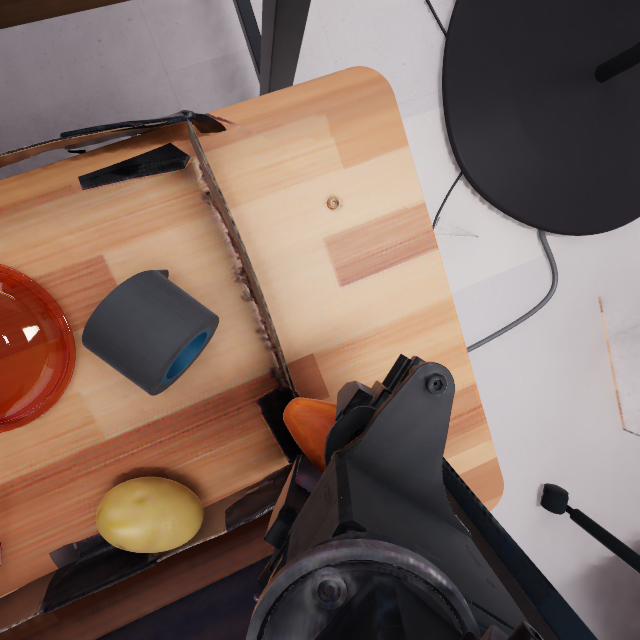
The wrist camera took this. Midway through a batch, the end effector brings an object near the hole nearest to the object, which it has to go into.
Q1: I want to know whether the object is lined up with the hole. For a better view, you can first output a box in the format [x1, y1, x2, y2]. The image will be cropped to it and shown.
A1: [130, 220, 400, 490]
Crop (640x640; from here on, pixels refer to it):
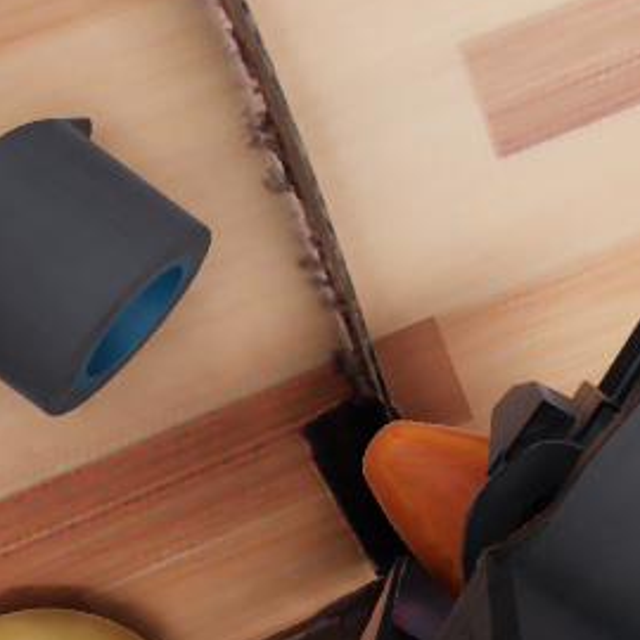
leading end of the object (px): [371, 440]
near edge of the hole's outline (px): [122, 313]
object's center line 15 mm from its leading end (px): [435, 483]
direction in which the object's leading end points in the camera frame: [-0.83, -0.55, 0.02]
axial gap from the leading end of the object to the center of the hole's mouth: 50 mm
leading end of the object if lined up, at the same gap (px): [346, 475]
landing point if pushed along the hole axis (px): [163, 287]
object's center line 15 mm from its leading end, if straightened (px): [433, 486]

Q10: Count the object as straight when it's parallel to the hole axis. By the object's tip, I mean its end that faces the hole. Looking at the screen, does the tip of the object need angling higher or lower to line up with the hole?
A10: Higher

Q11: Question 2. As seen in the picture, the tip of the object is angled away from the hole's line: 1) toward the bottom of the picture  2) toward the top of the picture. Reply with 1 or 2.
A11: 1

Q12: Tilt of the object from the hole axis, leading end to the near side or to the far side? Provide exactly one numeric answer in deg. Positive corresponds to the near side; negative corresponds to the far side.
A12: -3

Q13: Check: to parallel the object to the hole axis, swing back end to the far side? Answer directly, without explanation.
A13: yes
